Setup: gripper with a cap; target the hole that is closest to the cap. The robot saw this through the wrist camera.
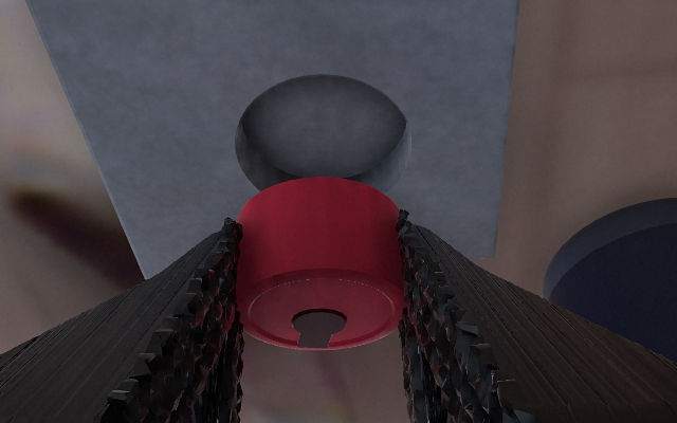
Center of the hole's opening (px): (323, 149)
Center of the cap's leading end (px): (319, 226)
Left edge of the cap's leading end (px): (236, 227)
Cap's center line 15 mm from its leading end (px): (321, 295)
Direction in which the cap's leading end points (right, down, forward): [-0.03, -0.82, 0.58]
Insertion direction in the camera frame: [0.00, -0.70, 0.72]
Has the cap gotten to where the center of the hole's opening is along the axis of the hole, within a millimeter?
No
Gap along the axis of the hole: 23 mm
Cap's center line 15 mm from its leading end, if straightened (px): (318, 287)
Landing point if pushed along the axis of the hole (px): (321, 150)
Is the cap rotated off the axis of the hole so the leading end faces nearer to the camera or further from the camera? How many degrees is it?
Nearer, 10°
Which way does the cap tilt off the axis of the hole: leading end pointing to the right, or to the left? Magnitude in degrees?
Left, 2°
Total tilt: 11°
